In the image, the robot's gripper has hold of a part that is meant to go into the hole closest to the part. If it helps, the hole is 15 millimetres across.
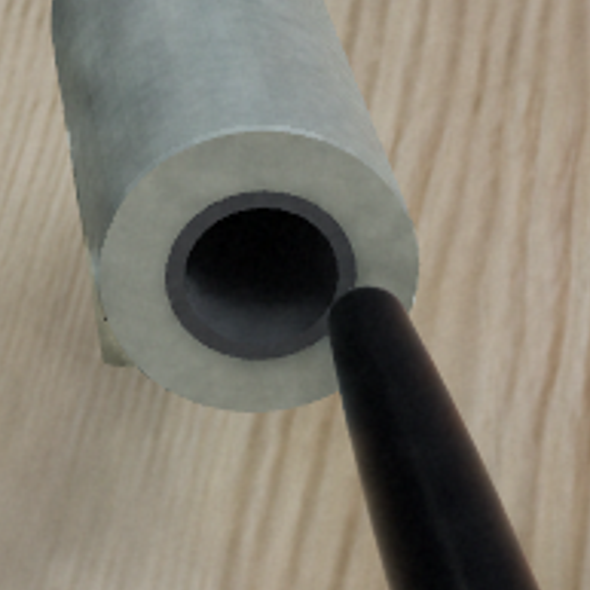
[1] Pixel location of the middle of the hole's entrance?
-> (262, 277)

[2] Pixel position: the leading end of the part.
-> (362, 308)

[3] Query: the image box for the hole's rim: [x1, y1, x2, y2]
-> [183, 207, 338, 344]

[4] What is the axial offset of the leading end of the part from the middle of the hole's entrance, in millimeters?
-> 15.0 mm

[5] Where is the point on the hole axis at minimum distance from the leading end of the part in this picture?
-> (284, 355)

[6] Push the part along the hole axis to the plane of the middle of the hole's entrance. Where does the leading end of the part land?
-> (335, 232)

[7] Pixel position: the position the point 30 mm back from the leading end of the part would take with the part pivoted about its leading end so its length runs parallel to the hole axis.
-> (424, 487)

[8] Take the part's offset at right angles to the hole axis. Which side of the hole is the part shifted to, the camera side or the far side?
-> The camera side, 2.5 mm.

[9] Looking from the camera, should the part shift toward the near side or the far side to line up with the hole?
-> Far side
